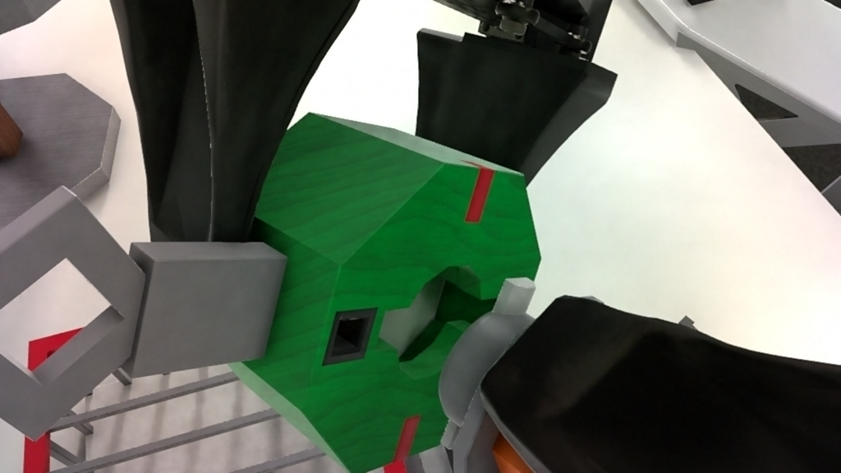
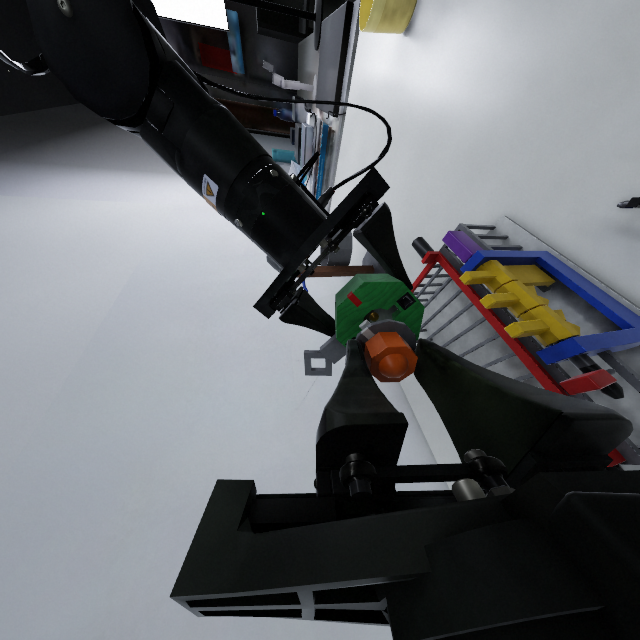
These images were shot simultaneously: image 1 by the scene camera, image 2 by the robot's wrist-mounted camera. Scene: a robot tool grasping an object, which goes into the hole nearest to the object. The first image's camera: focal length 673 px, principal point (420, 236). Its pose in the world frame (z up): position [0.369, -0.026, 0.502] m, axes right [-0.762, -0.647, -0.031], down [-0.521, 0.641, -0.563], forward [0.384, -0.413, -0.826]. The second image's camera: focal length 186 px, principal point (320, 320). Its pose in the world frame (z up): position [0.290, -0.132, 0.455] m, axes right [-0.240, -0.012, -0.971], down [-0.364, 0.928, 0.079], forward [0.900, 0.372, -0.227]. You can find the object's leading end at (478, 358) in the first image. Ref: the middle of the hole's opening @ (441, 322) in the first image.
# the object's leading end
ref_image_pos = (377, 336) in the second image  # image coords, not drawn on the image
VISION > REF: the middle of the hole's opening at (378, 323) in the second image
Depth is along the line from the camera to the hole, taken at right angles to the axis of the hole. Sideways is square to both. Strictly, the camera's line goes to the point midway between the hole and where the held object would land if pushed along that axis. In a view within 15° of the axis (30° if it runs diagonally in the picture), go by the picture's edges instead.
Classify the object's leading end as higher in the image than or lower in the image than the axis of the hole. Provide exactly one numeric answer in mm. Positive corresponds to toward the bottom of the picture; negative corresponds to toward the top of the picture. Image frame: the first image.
2.4
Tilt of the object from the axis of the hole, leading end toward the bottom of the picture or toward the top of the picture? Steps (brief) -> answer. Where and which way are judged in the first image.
Leading end at (478, 358)
10 mm back along its center line: (519, 387)
If it were straight, that would be at (521, 383)
The difference has a component of 4.7 px toward the bottom of the picture
At about 5.62 px/mm, that's 4.7 / 5.62 = 0.8 mm
Its tail end leans asin(0.8 / 10) = 5° that way, so its leading end points toward the top of the picture
=> Up
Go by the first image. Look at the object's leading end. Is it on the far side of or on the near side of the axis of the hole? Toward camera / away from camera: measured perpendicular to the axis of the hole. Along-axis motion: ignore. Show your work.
The first image: leading end at (478, 358), hole at (441, 322)
The second image: leading end at (377, 336), hole at (378, 323)
Let g be the gap along the axis, d the offset away from the first image's camera, and s the offset downward in the first image
s ≈ 2.4 mm
In the first image it looks 9.3 mm out along the axis: 0.85 g + 0.53 d - 0.01 s = 9.3
In the second image it looks -5.3 mm across the axis (right is positive): 0.98 d - 0.22 s = -5.3
Solving: g = 14.0 mm, d = -4.9 mm
=> Near side
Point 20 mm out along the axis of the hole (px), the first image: (519, 367)
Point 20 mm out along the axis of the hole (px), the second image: (386, 335)
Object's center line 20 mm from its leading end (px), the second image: (386, 353)
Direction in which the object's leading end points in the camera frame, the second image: [0.00, -0.44, 0.90]
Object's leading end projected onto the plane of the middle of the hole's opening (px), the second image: (373, 328)
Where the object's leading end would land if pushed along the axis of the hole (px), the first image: (424, 326)
